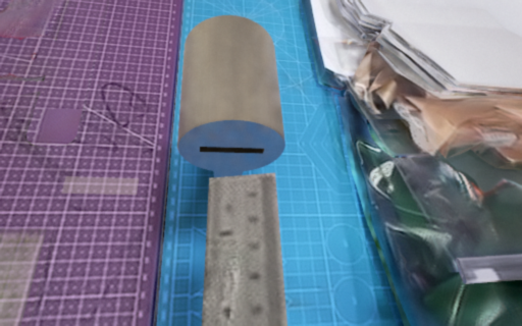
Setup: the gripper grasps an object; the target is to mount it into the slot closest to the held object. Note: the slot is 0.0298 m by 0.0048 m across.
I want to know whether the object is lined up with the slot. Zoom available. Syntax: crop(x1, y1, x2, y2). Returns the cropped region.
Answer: crop(110, 70, 360, 320)
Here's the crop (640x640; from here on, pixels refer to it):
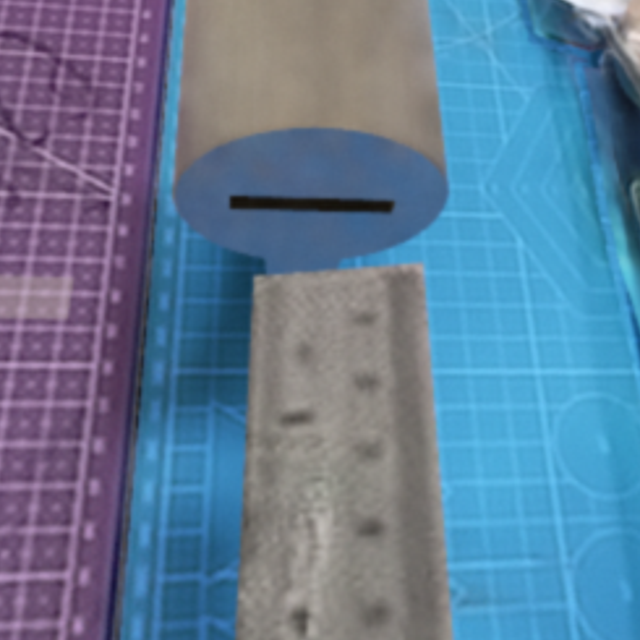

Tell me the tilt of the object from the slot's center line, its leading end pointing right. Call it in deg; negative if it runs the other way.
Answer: 1

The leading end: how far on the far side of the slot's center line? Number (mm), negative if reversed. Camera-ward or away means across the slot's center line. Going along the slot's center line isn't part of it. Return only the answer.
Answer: -14.8

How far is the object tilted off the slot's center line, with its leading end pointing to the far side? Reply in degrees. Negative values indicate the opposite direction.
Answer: 5

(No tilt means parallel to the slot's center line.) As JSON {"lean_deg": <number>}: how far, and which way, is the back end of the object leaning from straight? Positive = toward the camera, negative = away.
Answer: {"lean_deg": 5}

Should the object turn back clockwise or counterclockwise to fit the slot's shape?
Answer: clockwise

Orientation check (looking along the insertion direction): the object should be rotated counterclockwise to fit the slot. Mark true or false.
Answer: False
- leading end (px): (338, 271)
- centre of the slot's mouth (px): (313, 204)
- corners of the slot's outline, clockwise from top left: (229, 195), (395, 200), (391, 213), (229, 208)
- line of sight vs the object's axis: 60°
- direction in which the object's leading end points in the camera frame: [-0.04, -0.85, 0.53]
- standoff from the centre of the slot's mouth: 20.2 mm
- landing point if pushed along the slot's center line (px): (334, 160)
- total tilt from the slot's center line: 5°
